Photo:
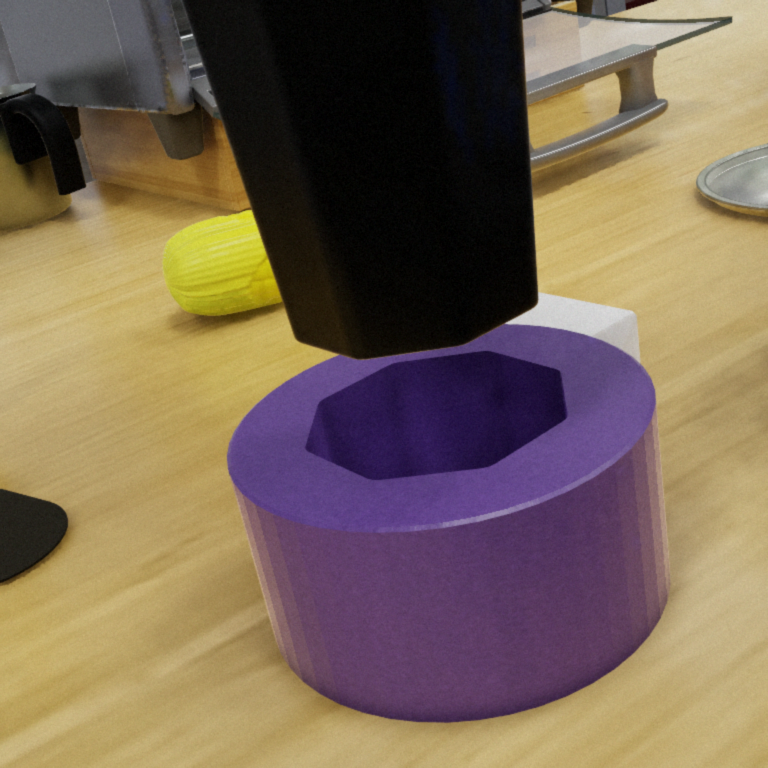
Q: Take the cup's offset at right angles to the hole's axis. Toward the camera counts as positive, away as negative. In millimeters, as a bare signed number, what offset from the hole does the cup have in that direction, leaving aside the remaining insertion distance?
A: 15.3
